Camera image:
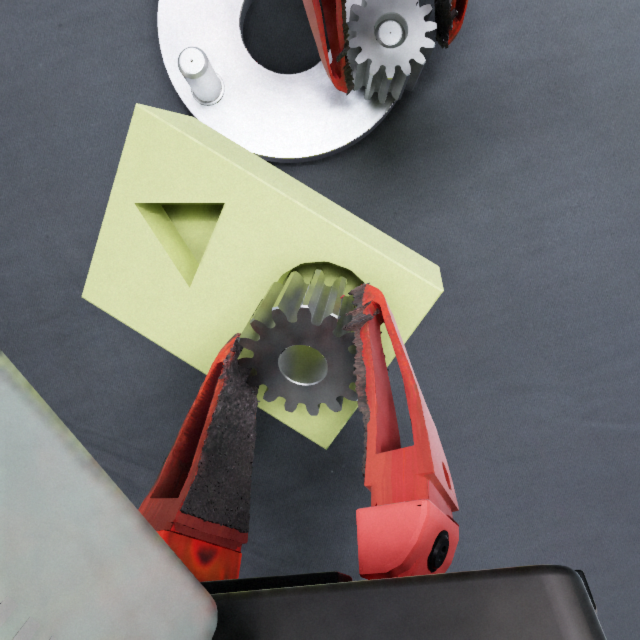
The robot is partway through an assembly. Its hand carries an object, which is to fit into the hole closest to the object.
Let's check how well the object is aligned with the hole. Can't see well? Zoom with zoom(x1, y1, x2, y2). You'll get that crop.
zoom(240, 220, 420, 400)
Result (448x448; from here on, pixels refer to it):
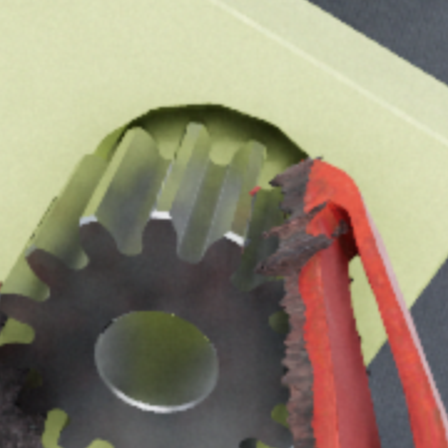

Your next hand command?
Swing the object's back end 4° left and 11° toward the top of the picture, pivoting on its leading end. Move the object 0.5 mm toward the bottom of the picture. Then push it straight in.
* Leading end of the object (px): [190, 256]
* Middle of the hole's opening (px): [202, 244]
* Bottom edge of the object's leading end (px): [195, 372]
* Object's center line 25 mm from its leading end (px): [156, 361]
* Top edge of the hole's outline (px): [202, 102]
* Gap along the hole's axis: 6.6 mm
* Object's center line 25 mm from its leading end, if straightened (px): [141, 326]
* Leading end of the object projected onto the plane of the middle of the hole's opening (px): [200, 241]
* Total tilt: 12°
